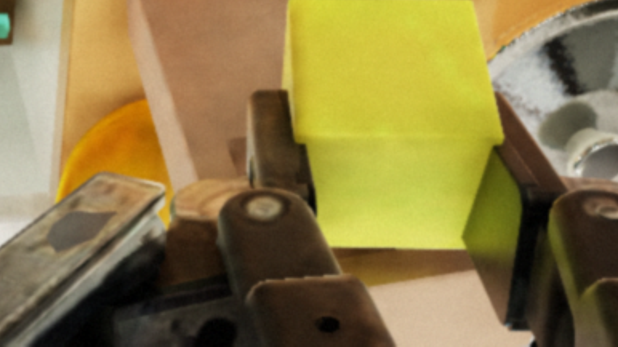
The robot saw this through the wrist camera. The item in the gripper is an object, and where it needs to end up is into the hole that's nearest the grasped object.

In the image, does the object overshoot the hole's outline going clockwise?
Yes.
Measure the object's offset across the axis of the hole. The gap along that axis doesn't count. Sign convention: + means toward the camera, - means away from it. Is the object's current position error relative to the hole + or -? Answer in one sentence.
The error is +.
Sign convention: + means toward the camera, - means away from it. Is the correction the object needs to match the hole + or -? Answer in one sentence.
The correction is -.
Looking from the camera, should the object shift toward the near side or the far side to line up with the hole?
Far side
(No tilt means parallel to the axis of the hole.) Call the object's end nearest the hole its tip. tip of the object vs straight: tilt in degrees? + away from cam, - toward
+11°
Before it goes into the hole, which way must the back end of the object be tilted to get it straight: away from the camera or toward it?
The back end must be tilted 11° away from the camera.
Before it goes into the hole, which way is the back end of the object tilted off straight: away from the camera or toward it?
The back end is tilted 11° toward the camera.
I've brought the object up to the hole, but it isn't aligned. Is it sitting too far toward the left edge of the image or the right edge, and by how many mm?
The right edge, 5.0 mm
